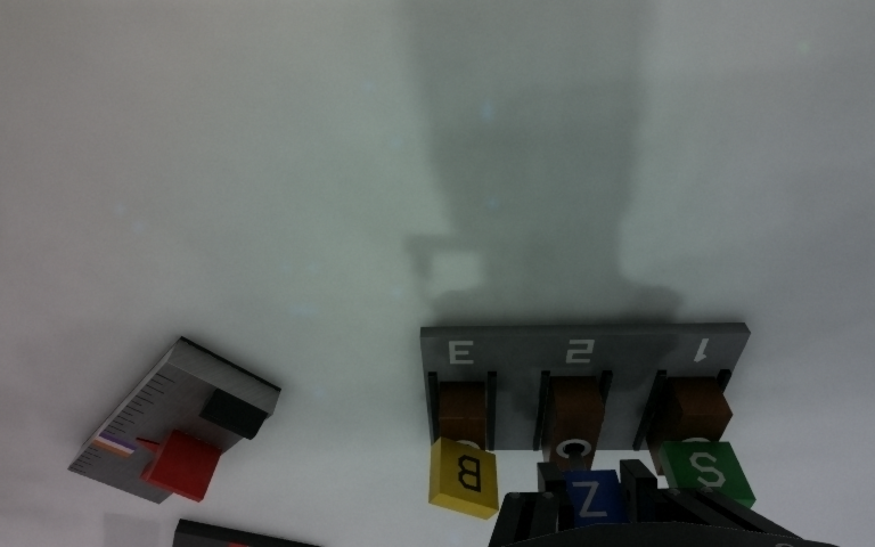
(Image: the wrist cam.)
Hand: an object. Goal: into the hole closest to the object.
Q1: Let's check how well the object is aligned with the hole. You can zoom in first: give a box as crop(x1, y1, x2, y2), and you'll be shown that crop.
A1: crop(510, 417, 640, 547)
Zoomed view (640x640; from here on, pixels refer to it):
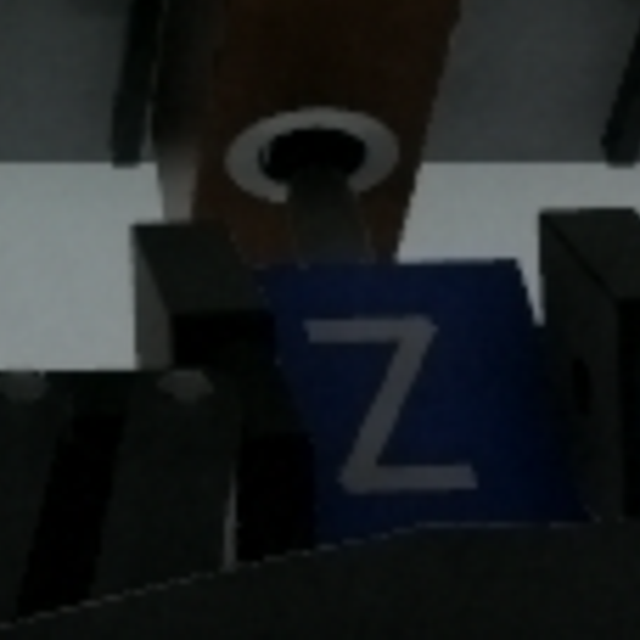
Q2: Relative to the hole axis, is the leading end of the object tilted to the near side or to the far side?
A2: Far side
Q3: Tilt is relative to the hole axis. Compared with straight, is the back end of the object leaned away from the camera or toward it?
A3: Toward the camera
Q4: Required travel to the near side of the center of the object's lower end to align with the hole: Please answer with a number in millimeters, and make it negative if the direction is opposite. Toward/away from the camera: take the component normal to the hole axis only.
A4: +2.1
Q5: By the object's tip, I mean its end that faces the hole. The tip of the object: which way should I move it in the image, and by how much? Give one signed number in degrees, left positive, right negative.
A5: -3°
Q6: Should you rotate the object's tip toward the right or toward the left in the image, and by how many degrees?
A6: Toward the right, 3°
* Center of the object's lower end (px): (314, 177)
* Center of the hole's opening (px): (312, 157)
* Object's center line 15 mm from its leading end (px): (356, 340)
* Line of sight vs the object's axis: 55°
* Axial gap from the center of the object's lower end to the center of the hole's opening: 0.6 mm
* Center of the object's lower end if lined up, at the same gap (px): (313, 163)
